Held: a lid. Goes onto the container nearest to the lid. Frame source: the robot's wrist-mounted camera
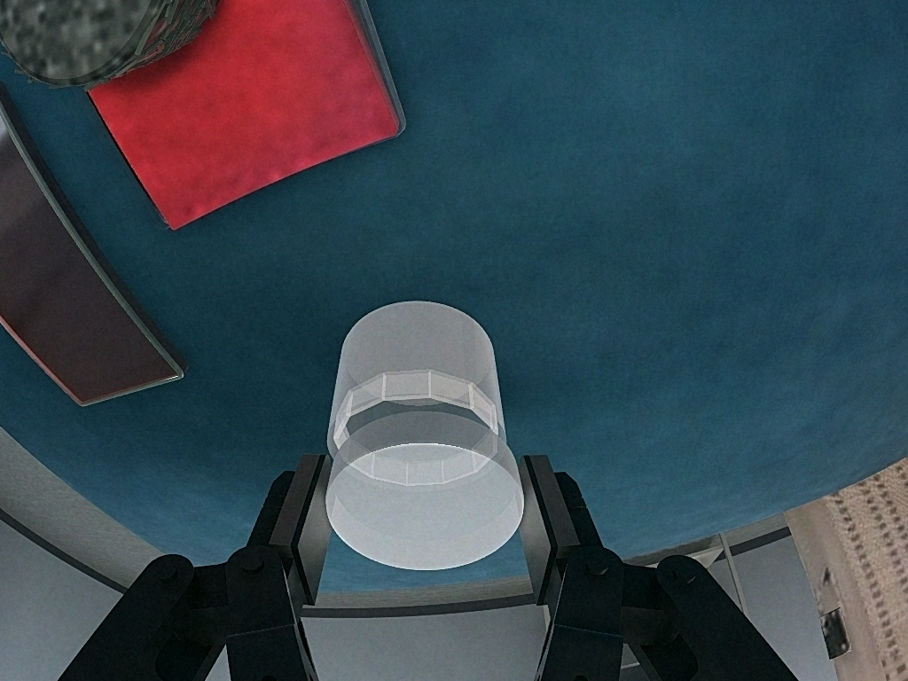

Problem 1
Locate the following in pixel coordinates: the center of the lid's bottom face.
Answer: (424, 485)

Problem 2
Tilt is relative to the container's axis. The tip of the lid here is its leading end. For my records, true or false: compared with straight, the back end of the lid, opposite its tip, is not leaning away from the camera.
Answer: True

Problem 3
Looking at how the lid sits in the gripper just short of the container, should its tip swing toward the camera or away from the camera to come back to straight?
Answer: Its tip should swing 16° toward the camera.

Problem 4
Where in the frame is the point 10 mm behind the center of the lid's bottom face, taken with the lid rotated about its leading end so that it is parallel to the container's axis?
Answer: (425, 516)

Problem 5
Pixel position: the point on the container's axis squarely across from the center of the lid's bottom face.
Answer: (416, 473)

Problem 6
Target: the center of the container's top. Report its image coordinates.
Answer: (416, 446)

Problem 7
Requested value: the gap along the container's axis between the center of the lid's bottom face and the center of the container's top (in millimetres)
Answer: 8.9 mm

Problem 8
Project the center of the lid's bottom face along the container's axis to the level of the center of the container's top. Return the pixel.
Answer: (424, 459)

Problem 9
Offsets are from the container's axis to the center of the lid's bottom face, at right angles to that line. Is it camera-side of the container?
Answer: No.

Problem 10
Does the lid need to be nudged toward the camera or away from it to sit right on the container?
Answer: Toward it

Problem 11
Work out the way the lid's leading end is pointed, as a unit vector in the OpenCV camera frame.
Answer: [-0.05, -0.47, 0.88]
